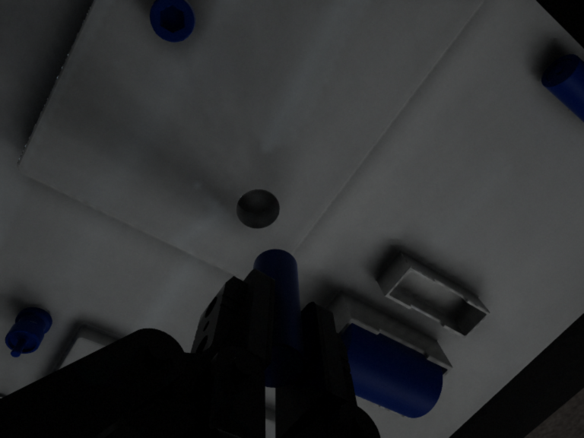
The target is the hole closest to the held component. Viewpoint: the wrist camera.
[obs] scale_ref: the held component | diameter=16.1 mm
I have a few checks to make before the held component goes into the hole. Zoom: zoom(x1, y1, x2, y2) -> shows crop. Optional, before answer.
zoom(70, 90, 350, 370)
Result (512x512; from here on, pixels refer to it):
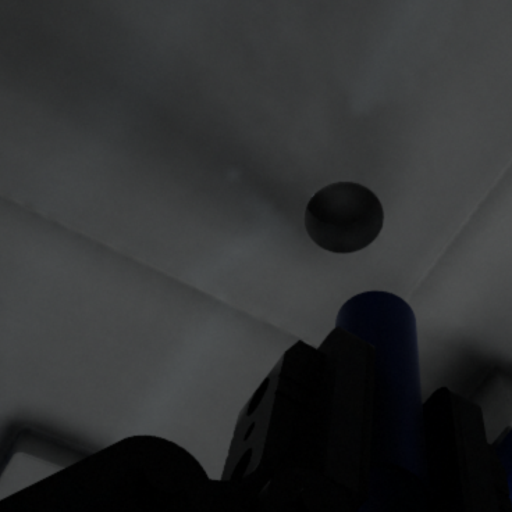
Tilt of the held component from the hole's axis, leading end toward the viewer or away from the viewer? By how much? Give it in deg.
1° away
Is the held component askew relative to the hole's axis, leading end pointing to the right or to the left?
right
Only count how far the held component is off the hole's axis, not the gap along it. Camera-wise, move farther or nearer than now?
Nearer
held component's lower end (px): [375, 324]
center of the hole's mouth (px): [344, 218]
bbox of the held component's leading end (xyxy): [335, 289, 416, 357]
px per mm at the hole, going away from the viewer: 4.2
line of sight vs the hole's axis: 26°
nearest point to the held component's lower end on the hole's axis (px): [351, 265]
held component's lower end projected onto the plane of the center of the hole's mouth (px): [366, 272]
